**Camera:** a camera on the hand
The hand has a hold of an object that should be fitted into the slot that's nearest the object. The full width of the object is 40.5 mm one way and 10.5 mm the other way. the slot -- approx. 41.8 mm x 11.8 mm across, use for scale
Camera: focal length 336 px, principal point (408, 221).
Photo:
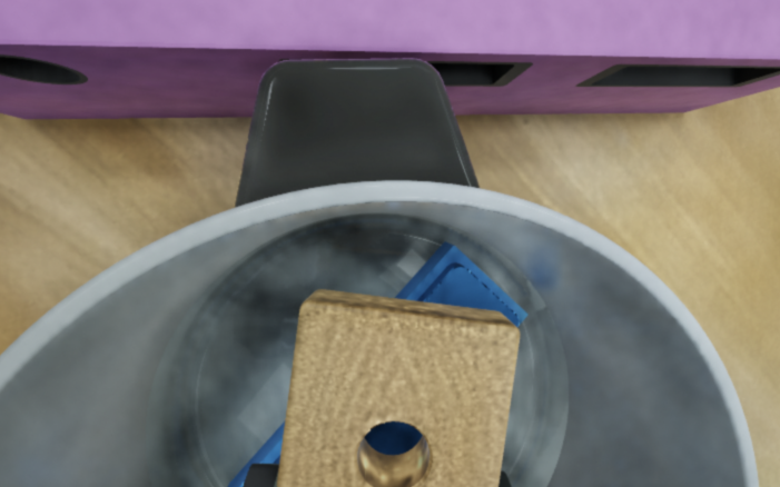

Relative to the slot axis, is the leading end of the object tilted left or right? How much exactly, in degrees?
Right, 10.6 degrees
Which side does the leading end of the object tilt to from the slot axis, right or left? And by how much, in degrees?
Right, 10.6 degrees
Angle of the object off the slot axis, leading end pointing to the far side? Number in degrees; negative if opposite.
3.0
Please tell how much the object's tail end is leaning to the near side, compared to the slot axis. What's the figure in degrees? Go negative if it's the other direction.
3.0
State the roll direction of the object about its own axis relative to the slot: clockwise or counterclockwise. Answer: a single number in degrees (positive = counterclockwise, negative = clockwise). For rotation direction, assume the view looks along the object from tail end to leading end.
6.6
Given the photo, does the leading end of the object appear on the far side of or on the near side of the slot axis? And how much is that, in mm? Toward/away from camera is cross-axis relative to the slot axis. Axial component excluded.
Near side, 7.2 mm
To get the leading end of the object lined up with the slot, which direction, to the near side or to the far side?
Far side
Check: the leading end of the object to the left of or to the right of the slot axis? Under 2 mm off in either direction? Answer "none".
none
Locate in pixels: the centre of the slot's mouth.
(408, 74)
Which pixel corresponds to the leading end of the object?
(411, 305)
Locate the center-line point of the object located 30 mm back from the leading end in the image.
(390, 456)
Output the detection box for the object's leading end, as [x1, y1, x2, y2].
[300, 286, 522, 327]
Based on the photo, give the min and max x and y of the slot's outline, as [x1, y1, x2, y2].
[299, 61, 516, 84]
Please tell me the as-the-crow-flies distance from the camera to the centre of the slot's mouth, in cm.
7.6 cm
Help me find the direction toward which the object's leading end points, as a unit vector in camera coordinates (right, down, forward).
[0.14, -0.99, -0.02]
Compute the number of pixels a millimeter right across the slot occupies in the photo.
4.8
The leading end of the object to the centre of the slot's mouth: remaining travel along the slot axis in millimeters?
46.5 mm
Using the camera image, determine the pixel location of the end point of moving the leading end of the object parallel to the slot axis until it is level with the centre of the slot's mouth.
(399, 60)
